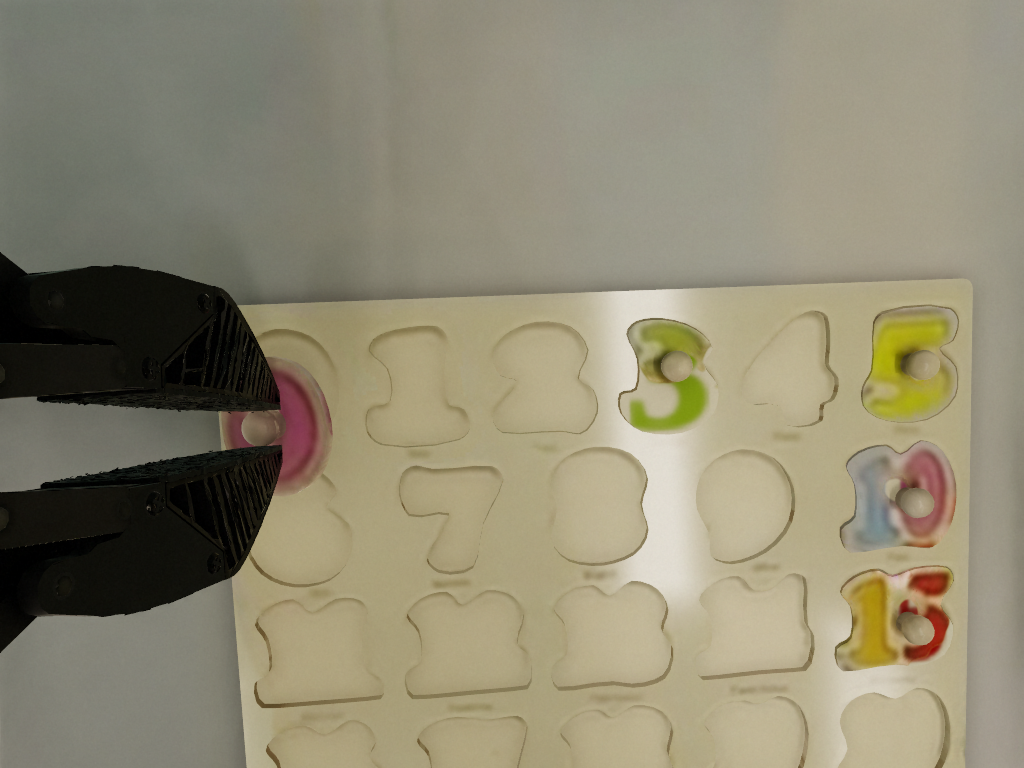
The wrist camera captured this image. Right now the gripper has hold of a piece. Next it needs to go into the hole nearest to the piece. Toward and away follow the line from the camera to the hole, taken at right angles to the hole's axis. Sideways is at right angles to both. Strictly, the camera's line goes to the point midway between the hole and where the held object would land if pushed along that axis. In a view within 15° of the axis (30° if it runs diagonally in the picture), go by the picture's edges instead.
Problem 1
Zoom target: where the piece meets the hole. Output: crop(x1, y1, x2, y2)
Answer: crop(150, 270, 400, 520)
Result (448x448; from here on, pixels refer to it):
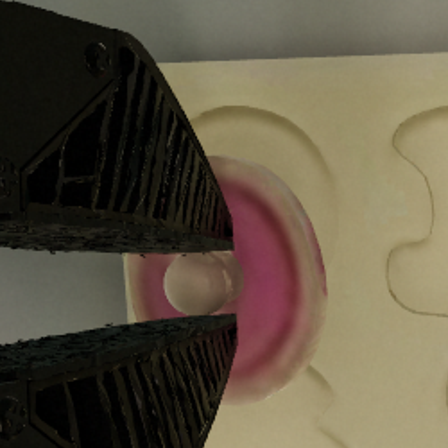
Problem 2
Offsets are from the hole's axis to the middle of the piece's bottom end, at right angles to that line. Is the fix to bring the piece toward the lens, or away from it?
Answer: Away from the lens, 4.6 mm.
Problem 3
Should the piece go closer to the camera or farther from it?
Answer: Farther
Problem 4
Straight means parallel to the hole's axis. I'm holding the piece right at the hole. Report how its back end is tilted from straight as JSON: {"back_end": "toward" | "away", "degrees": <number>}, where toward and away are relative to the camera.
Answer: {"back_end": "away", "degrees": 18}
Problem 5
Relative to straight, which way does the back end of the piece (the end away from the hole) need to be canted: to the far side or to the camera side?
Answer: Camera side
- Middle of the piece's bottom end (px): x=227, y=279
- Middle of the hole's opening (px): x=242, y=214
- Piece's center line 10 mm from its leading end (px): x=191, y=289
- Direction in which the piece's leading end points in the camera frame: [0.28, -0.10, 0.95]
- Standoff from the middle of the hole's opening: 35.6 mm
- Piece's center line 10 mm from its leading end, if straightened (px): x=208, y=288
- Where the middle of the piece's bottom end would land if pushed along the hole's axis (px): x=282, y=254
